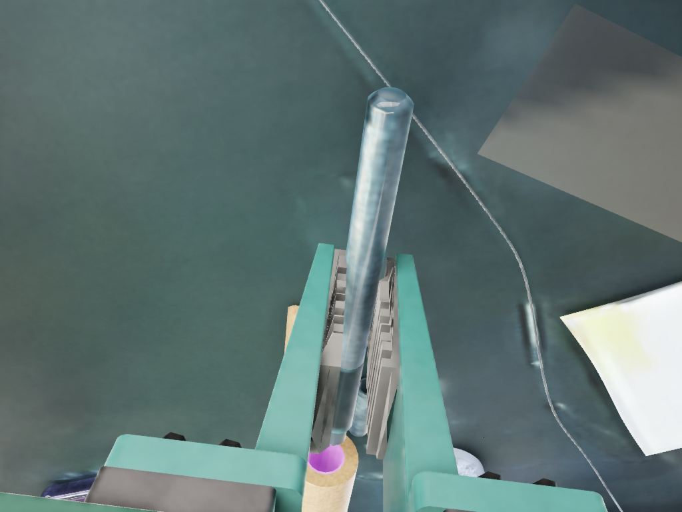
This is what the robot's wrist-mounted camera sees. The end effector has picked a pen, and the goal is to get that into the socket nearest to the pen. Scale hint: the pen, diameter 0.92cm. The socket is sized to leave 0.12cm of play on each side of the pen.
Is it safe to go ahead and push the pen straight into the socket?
Not yet. Shift the pen 2 mm left. Then push it straight in.
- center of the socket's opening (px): (325, 456)
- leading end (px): (333, 444)
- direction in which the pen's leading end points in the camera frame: [-0.10, 0.72, 0.68]
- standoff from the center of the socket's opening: 6 mm
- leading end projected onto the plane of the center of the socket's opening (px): (331, 455)
